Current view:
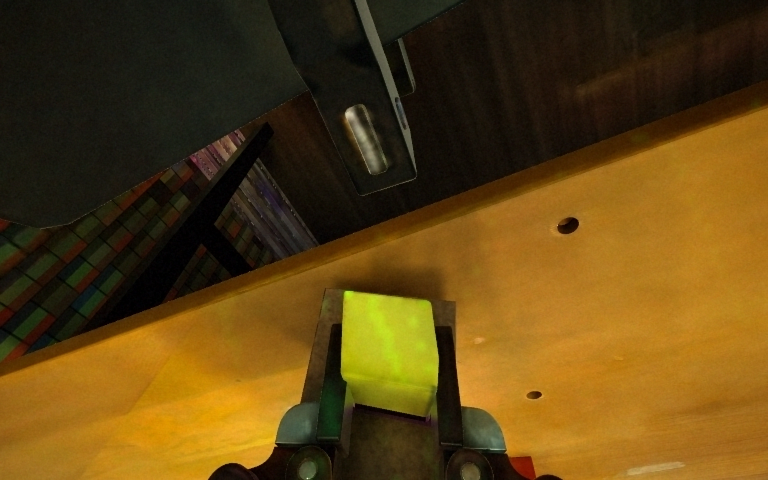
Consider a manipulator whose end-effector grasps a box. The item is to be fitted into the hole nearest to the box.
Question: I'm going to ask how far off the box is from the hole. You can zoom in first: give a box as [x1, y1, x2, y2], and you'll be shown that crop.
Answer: [330, 310, 490, 470]
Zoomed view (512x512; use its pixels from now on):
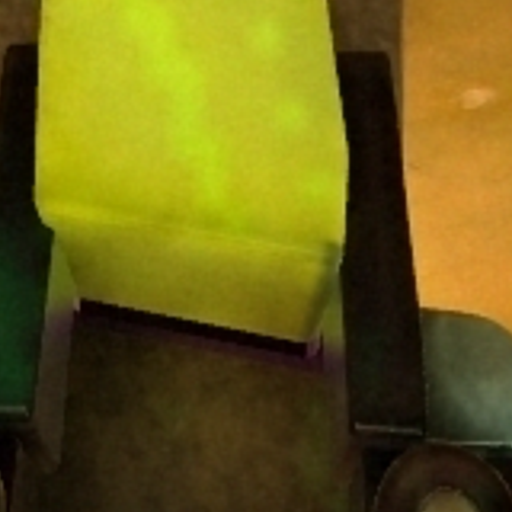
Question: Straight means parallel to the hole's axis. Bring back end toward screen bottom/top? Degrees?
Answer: Toward screen bottom, 4.0°
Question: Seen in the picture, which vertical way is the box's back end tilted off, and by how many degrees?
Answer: Up, 4.0°
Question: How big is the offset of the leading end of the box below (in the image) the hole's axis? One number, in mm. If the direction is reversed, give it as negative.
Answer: 0
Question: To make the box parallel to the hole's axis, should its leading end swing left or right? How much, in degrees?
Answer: Left, 0.8°
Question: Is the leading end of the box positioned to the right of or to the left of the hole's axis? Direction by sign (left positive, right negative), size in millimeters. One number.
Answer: 1
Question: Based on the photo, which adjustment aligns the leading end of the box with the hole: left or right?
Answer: Right
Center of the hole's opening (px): (190, 207)
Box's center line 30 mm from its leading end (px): (182, 101)
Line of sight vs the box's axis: 17.2°
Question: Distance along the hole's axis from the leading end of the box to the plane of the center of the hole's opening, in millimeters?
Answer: Can't tell exactly from nearly end-on: roughly 4 to 21 mm. A side view would settle it.
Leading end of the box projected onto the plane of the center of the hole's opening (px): (185, 209)
